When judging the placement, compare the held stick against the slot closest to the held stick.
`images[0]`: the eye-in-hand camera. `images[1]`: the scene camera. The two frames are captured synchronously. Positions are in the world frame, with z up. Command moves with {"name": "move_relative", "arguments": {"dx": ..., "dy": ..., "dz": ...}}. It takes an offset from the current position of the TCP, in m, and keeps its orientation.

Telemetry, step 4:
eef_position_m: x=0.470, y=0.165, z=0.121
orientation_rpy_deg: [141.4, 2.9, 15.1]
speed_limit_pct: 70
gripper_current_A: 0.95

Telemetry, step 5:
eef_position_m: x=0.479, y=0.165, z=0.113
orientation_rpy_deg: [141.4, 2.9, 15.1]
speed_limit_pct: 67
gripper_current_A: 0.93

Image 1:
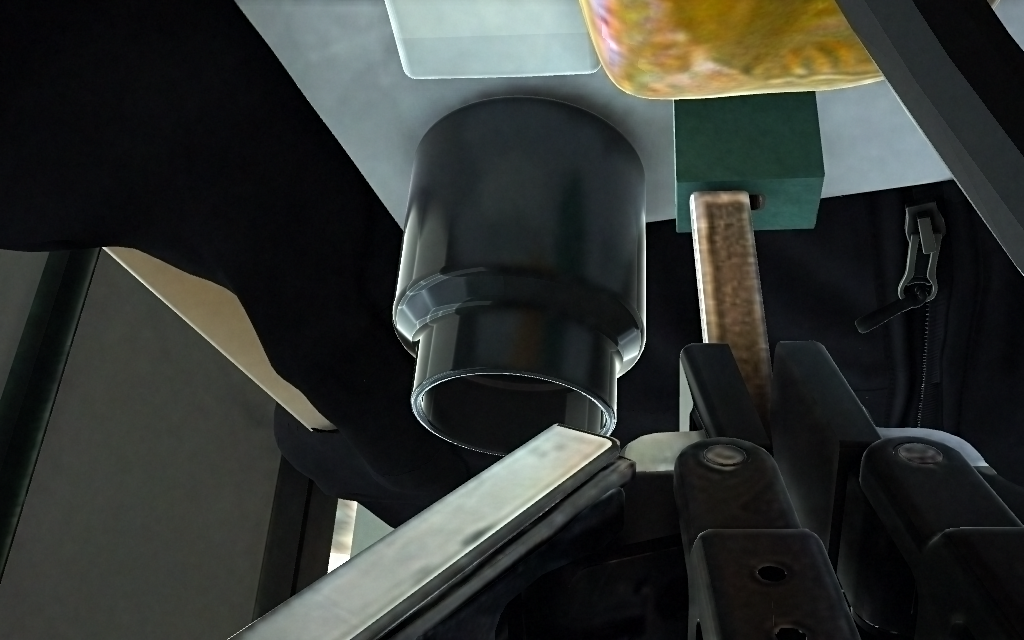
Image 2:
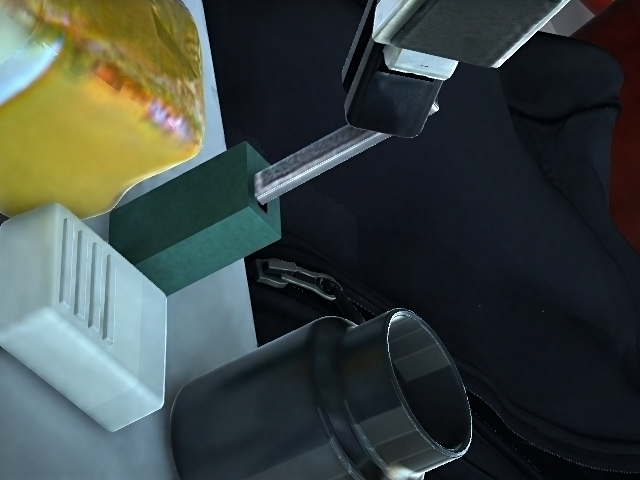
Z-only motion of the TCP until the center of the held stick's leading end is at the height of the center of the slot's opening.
{"name": "move_relative", "arguments": {"dx": 0.000, "dy": 0.000, "dz": -0.001}}
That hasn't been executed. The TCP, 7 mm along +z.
{"name": "move_relative", "arguments": {"dx": 0.000, "dy": 0.000, "dz": 0.007}}
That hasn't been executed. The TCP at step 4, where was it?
x=0.470, y=0.165, z=0.121
